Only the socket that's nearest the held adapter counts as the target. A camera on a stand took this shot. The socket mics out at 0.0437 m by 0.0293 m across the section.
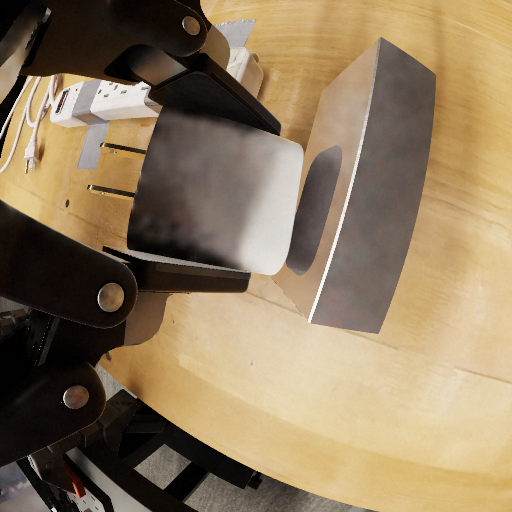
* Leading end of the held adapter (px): [276, 208]
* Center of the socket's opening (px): [311, 208]
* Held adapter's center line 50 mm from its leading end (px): [118, 171]
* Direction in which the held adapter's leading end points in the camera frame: [0.92, 0.18, 0.36]
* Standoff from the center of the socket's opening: 11 mm
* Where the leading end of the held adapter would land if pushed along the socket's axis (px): [308, 218]
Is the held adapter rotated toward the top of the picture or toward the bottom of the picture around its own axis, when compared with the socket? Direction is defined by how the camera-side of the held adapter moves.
Up
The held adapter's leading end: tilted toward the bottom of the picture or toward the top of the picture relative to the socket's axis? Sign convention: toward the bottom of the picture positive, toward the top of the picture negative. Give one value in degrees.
-1
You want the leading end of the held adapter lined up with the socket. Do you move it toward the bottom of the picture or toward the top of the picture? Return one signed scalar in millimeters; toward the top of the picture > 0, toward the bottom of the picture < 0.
4
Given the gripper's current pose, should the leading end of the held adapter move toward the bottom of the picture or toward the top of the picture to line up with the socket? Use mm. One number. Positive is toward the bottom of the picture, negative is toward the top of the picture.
-4
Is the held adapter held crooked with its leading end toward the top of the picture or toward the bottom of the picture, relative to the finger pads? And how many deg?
0°
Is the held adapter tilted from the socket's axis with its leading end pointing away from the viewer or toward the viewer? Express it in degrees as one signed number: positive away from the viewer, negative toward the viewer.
10
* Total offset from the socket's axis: 4 mm
